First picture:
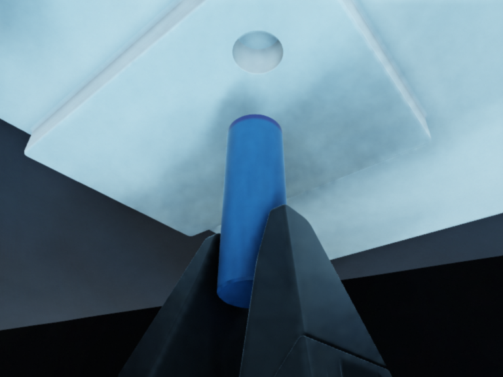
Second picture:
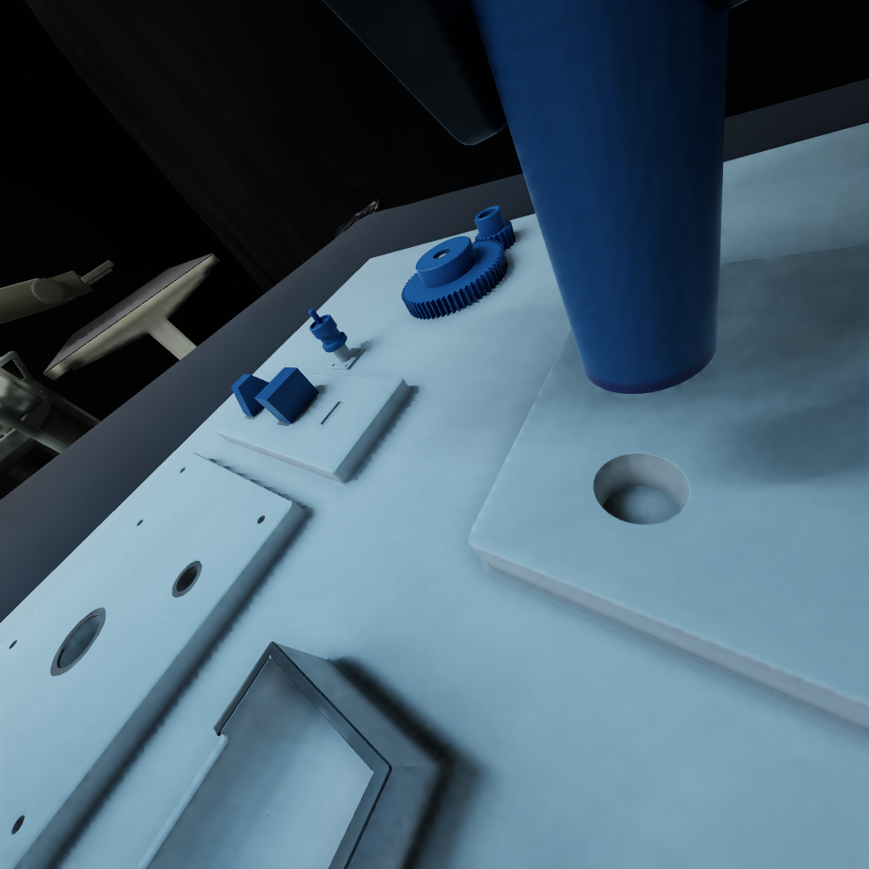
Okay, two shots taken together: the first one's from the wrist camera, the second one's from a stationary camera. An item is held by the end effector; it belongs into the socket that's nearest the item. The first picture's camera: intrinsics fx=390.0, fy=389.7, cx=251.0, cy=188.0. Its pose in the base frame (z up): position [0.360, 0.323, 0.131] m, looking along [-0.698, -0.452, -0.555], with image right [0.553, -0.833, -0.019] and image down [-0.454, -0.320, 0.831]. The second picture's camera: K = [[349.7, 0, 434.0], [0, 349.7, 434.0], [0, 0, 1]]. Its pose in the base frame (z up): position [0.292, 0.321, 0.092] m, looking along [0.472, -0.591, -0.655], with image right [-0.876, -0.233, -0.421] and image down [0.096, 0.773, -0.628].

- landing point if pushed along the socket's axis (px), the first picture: (256, 58)
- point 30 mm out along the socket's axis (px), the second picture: (630, 380)
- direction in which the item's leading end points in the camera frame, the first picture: [0.01, -0.78, 0.62]
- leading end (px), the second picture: (644, 353)
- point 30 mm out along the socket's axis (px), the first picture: (256, 119)
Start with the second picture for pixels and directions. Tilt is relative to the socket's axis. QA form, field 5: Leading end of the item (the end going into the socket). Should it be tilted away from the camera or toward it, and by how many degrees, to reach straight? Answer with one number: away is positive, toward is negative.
-2.2°
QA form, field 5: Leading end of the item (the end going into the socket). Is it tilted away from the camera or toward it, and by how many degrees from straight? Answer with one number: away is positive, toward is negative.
2.2°
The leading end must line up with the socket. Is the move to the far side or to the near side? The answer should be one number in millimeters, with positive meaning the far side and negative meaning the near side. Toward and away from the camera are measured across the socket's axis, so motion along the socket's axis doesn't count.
-1
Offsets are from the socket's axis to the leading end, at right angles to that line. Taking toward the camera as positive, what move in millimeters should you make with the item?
1 mm
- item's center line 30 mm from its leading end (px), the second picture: (606, 97)
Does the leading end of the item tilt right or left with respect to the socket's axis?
right
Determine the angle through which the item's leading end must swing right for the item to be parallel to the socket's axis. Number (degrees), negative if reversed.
-4.0
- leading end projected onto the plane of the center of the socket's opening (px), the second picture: (649, 482)
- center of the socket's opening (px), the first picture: (257, 53)
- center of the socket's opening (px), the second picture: (638, 486)
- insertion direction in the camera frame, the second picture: [0.42, 0.63, 0.65]
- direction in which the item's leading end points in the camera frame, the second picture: [0.49, 0.59, 0.64]
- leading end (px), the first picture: (254, 134)
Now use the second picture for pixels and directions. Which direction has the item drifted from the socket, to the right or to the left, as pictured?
It has drifted to the right.
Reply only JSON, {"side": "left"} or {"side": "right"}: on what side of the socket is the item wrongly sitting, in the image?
{"side": "right"}
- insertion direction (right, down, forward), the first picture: [0.02, -0.83, 0.56]
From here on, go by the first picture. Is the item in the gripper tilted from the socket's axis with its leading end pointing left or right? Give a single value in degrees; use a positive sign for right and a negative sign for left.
-0.6
